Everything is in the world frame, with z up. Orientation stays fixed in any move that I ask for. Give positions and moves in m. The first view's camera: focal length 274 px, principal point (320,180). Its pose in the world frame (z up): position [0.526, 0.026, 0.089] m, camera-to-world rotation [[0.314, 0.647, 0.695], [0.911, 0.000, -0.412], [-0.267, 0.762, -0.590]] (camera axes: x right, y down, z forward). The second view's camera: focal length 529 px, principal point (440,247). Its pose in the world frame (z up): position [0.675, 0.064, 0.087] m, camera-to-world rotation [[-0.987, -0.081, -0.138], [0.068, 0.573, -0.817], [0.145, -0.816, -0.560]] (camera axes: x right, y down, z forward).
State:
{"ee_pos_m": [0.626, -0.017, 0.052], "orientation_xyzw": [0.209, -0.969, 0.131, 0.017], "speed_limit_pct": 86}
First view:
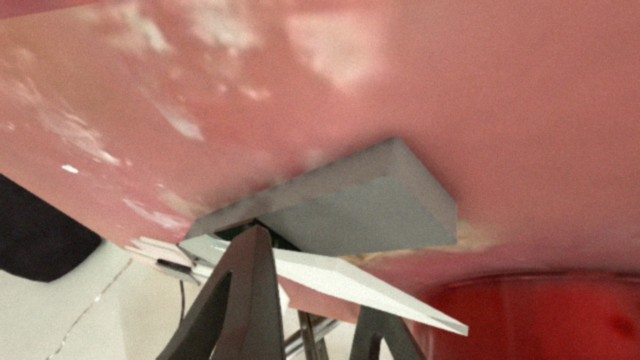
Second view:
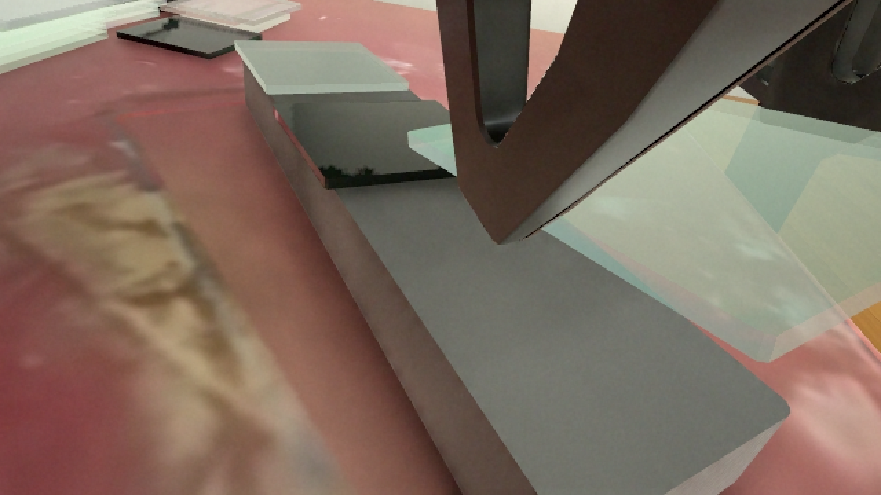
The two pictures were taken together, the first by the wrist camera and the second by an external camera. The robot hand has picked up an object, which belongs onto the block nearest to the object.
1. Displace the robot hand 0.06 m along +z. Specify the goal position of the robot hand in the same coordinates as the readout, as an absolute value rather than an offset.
[0.626, -0.017, 0.112]
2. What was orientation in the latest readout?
[0.209, -0.969, 0.131, 0.017]
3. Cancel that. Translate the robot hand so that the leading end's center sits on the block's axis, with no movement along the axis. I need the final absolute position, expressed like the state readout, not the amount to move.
[0.644, -0.024, 0.052]
